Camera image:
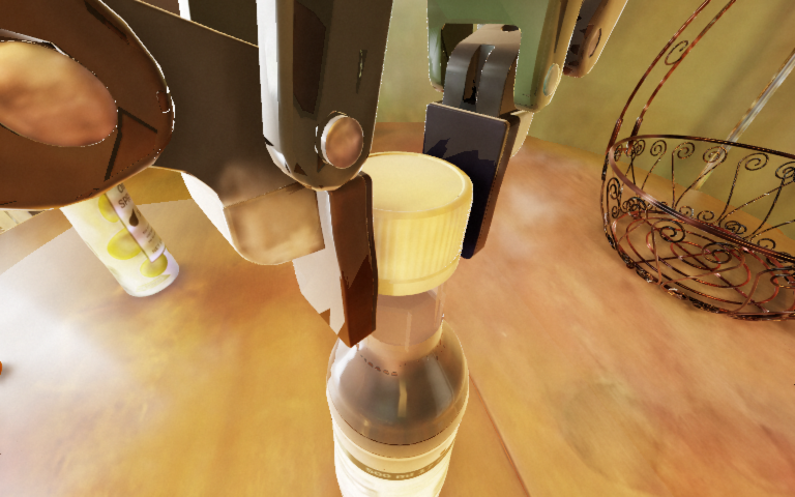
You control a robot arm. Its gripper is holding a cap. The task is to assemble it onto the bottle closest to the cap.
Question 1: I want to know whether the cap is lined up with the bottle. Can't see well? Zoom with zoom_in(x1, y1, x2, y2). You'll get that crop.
zoom_in(300, 150, 510, 360)
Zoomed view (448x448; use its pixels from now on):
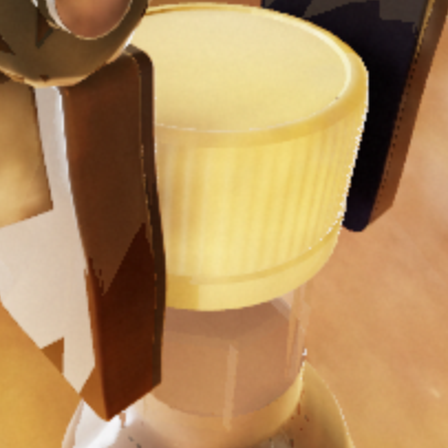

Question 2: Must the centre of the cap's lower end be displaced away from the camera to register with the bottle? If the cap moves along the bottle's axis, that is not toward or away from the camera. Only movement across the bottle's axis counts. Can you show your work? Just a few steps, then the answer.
Leading end at [203, 208], bottle at [207, 258]
Gap along the axis ≈ 4.8 mm
Pushed straight on, it lands at [202, 236]
Its miss has a component of 21.7 px away from the camera
Scale that way ≈ 5.57 px/mm
Offset = 21.7 / 5.57 = 3.9 mm
=> no

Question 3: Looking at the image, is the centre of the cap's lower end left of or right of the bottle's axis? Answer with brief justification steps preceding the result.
Leading end at [203, 208], bottle at [207, 258]
Gap along the axis ≈ 4.8 mm
Pushed straight on, it lands at [202, 236]
Its miss has a component of 5.5 px left
Scale that way ≈ 7.95 px/mm
Offset = 5.5 / 7.95 = 0.7 mm
=> left
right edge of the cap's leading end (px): [338, 212]
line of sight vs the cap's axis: 51°
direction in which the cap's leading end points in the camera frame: [-0.02, 0.77, 0.63]
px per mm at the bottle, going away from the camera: 5.8
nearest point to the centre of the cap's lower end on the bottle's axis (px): [208, 229]
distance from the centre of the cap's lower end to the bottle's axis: 4.0 mm
